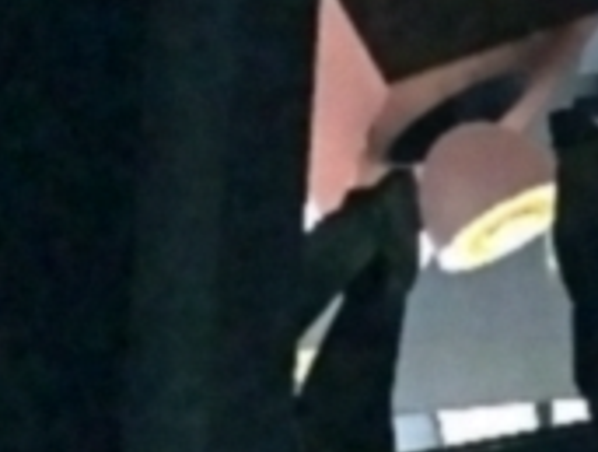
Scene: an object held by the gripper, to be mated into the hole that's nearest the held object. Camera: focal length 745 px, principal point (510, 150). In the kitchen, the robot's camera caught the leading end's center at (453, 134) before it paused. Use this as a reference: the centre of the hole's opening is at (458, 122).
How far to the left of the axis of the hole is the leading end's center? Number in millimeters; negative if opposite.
2.6

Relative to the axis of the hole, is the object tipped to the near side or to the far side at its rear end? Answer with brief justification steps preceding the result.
If it were straight, the object would be seen about 74° from end-on
It's seen about 65° from end-on
Its rear end leans 74 - 65 = 9° to the near side, so its leading end points to the far side
Answer: Near side

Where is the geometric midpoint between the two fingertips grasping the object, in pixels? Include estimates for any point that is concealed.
(489, 150)

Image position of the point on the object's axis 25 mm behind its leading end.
(500, 215)

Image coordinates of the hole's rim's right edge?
(526, 83)

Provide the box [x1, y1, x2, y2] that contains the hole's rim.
[388, 76, 525, 165]

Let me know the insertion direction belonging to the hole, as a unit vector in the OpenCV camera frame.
[-0.50, -0.83, 0.23]

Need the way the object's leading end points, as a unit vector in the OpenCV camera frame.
[-0.48, -0.79, 0.37]

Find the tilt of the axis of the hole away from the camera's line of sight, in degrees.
73 degrees

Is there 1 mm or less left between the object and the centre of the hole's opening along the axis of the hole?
Yes

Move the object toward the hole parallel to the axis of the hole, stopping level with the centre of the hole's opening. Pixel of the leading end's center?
(452, 131)
